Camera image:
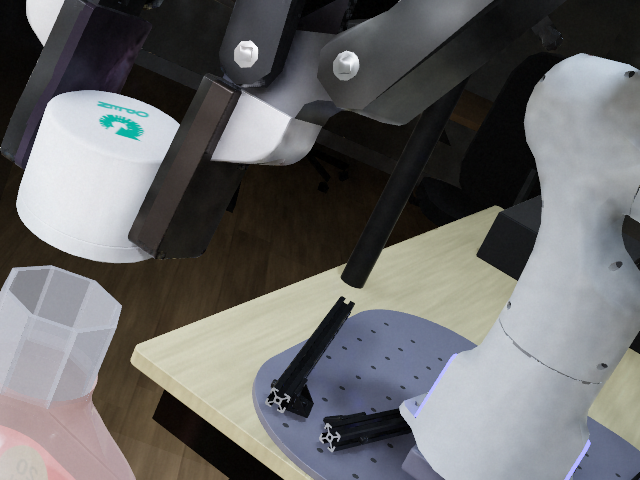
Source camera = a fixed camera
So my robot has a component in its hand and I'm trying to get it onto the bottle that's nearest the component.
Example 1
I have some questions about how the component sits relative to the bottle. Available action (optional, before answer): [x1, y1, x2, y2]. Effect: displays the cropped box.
[0, 130, 290, 420]
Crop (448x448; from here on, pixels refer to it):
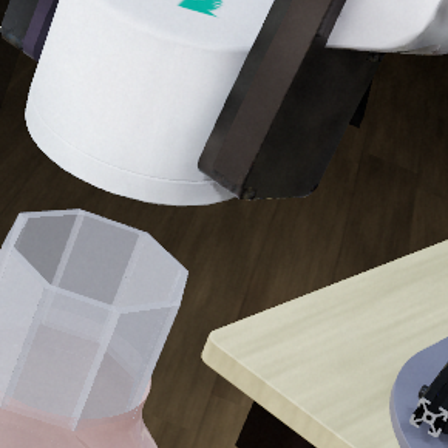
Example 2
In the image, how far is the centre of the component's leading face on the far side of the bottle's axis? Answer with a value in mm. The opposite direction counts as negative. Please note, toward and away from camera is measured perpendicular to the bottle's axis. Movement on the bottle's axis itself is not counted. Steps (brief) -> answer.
Bottom at (147,137), bottle at (98,258)
Gap along the axis ≈ 20.4 mm
Pushed straight on, it lands at (100,259)
Its miss has a component of 0.4 px closer to the camera
Scale that way ≈ 3.37 px/mm
Offset = 0.4 / 3.37 = 0.1 mm
Final answer: -0.1
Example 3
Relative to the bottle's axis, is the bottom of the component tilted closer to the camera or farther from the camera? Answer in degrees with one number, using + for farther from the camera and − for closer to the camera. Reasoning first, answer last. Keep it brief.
Bottom at (147,137)
20 mm back along its center line: (182,11)
If it were straight, that would be at (196,8)
The difference has a component of 6.1 px closer to the camera
At about 2.34 px/mm, that's 6.1 / 2.34 = 2.6 mm
Its back end leans asin(2.6 / 20) = 7° that way, so its bottom points farther from the camera
Final answer: 7
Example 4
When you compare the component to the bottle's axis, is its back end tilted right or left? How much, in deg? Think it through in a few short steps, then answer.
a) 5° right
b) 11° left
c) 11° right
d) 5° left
Bottom at (147,137)
20 mm back along its center line: (182,11)
If it were straight, that would be at (196,8)
The difference has a component of 12.5 px left
At about 7.75 px/mm, that's 12.5 / 7.75 = 1.6 mm
Its back end leans asin(1.6 / 20) = 5° that way, so its bottom points right
Final answer: d
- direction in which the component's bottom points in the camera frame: [-0.34, 0.82, 0.46]
